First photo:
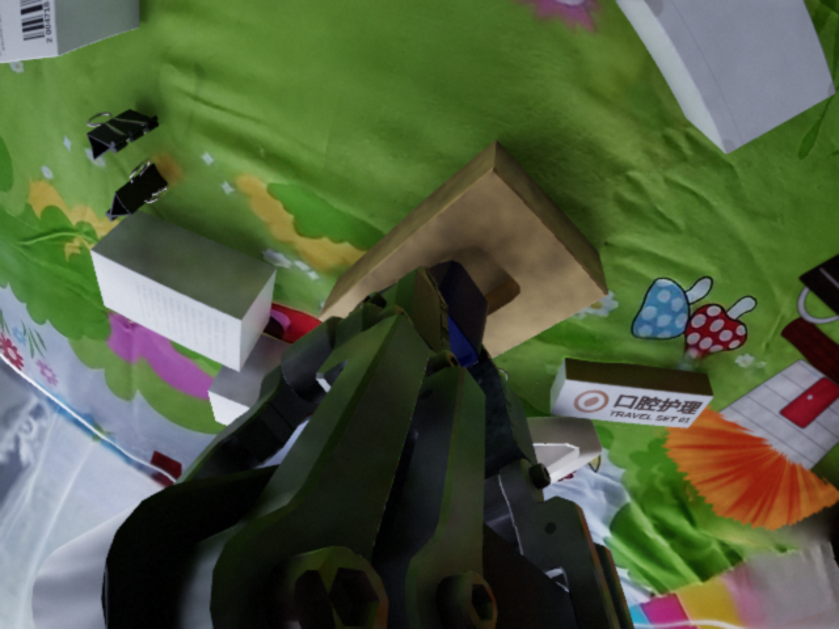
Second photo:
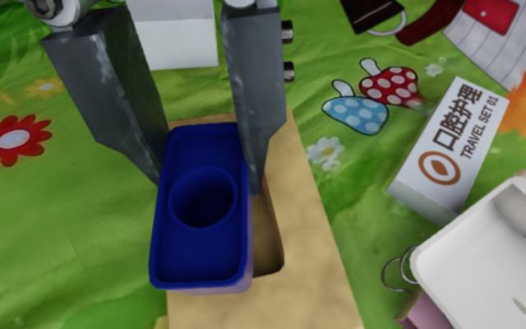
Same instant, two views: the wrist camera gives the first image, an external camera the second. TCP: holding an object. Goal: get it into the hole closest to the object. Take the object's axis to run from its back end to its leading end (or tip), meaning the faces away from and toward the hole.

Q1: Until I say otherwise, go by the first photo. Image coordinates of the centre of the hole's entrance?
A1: (446, 302)
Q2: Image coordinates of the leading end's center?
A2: (420, 305)
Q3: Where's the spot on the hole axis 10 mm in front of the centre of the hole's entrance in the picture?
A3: (441, 322)
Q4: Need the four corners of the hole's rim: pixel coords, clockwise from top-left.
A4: (373, 312), (471, 238), (527, 292), (426, 352)
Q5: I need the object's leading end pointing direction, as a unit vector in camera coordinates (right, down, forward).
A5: [0.29, -0.62, 0.73]
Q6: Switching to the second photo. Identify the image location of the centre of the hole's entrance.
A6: (236, 208)
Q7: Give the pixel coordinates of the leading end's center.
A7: (219, 222)
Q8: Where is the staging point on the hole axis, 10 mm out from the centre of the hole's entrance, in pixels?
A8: (234, 197)
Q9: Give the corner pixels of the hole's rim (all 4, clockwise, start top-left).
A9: (192, 158), (258, 147), (289, 270), (207, 287)
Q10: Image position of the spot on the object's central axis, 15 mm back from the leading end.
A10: (209, 207)
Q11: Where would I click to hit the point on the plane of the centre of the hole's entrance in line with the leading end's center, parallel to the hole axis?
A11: (220, 226)
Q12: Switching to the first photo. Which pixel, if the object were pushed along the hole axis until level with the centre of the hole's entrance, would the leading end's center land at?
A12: (422, 298)
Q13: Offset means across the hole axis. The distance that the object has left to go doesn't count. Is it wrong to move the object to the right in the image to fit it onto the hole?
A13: No
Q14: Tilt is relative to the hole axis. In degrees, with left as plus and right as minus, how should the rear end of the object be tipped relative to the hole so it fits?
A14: -7°
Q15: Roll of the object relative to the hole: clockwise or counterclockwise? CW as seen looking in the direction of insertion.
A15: clockwise
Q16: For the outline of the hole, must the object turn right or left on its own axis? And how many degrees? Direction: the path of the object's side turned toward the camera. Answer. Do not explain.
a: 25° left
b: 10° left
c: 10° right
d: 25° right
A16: b
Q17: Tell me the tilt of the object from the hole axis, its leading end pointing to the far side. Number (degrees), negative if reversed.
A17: 2
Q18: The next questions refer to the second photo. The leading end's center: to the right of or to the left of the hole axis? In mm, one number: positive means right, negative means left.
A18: -7
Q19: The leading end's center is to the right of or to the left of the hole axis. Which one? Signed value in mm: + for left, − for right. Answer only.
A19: 7
